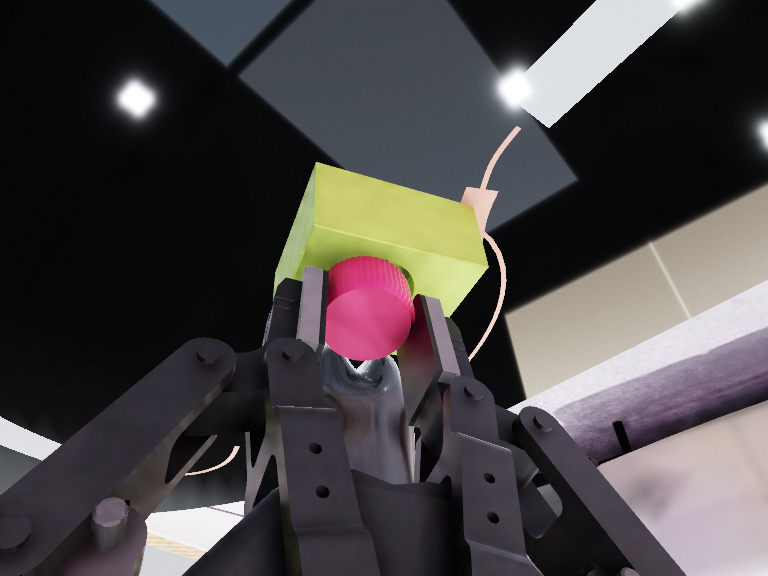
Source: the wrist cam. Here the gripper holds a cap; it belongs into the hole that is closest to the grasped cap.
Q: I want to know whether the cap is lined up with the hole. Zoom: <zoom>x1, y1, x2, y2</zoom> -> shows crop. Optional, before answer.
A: <zoom>240, 180, 420, 360</zoom>
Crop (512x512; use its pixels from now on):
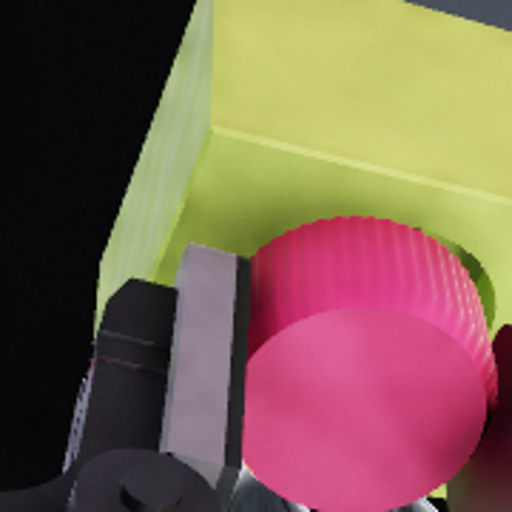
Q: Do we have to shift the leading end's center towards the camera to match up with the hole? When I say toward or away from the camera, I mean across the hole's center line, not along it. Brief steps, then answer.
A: Leading end at (350, 331), hole at (363, 314)
Gap along the axis ≈ 6.5 mm
Pushed straight in, it lands at (348, 289)
Its miss has a component of 26.1 px towards the camera
Scale that way ≈ 5.54 px/mm
Offset = 26.1 / 5.54 = 4.7 mm
Final answer: No
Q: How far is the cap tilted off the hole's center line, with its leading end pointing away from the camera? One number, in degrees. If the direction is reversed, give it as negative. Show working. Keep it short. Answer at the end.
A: If it were straight, the cap would be seen about 50° from end-on
It's seen about 34° from end-on
Its back end leans 50 - 34 = 16° towards the camera, so its leading end points away from the camera
Final answer: 16
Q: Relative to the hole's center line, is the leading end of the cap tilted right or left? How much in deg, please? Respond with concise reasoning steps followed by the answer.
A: Leading end at (350, 331)
10 mm back along its center line: (355, 382)
If it were straight, that would be at (354, 401)
The difference has a component of 2.8 px right
At about 9.16 px/mm, that's 2.8 / 9.16 = 0.3 mm
Its back end leans asin(0.3 / 10) = 2° that way, so its leading end points left
Final answer: 2° left
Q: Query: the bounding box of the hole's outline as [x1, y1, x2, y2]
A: [229, 222, 495, 395]
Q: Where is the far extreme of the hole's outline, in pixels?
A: (367, 395)
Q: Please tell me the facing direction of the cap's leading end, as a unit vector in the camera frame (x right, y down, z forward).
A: [-0.09, -0.54, 0.84]
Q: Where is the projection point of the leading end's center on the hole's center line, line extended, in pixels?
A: (366, 356)
